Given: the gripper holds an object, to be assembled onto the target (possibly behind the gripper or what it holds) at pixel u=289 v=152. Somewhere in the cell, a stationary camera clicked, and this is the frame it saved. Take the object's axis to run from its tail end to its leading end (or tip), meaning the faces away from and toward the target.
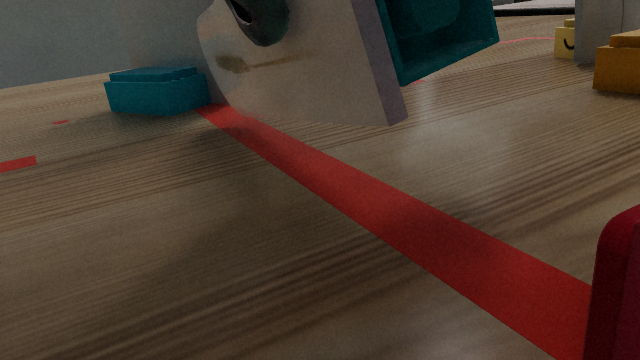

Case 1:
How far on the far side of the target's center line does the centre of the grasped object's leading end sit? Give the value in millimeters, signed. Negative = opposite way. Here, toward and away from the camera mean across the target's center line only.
1
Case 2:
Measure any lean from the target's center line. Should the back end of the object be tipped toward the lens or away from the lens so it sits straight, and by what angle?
Toward the lens, 3°
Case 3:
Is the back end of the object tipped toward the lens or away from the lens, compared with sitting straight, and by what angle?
Away from the lens, 3°
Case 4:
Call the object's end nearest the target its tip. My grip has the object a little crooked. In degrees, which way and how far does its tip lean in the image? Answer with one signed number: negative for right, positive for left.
-13°
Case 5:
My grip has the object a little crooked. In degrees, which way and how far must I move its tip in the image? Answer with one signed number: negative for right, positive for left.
13°
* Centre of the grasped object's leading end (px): (286, 118)
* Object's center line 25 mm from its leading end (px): (262, 53)
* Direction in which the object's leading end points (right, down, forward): [0.33, 0.89, 0.32]
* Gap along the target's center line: 13 mm
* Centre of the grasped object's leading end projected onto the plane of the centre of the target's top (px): (291, 152)
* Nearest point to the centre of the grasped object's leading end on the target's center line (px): (284, 119)
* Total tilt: 13 degrees
